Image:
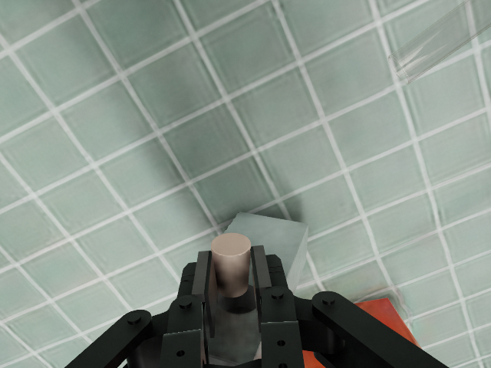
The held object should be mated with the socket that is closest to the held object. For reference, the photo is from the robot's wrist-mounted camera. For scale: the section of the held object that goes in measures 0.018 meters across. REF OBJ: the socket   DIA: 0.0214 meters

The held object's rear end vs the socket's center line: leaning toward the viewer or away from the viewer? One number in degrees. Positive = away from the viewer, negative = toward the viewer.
-1

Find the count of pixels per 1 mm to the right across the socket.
2.0

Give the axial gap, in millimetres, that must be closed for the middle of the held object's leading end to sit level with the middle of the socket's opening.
0.9 mm

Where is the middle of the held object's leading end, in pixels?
(232, 287)

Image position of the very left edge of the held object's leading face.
(216, 287)

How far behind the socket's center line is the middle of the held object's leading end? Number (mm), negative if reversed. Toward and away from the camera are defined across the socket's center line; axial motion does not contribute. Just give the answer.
7.0

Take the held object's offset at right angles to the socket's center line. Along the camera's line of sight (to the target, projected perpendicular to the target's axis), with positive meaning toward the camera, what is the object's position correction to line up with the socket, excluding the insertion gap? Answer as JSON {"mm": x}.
{"mm": 7.0}

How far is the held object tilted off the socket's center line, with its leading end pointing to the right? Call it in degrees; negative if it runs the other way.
0

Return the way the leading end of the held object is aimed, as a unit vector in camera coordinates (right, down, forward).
[0.01, 0.89, 0.46]

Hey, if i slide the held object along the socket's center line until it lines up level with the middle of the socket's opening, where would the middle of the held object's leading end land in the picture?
(232, 288)

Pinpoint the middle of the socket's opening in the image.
(239, 297)

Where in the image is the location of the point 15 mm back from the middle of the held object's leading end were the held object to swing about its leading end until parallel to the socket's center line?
(231, 263)
